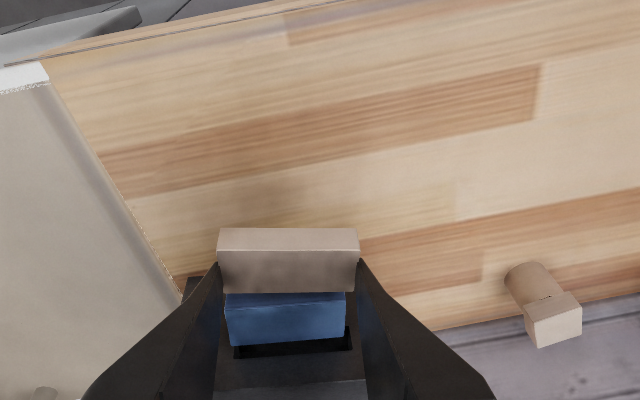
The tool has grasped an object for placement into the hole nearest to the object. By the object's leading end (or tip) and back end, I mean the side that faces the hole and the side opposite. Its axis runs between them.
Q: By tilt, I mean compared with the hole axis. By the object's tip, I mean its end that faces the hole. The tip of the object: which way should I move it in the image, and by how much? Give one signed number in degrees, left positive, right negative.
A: -2.7°
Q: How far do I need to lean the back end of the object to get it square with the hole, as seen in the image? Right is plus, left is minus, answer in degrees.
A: -2.7°
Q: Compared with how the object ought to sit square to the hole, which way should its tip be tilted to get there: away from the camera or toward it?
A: Toward it
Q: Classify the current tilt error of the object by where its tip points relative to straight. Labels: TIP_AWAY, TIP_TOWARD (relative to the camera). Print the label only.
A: TIP_AWAY
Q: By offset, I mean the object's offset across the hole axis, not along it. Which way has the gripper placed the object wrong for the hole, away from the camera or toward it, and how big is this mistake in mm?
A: Away from the camera, 3.3 mm.
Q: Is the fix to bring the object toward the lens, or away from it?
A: Toward the lens, 3.3 mm.
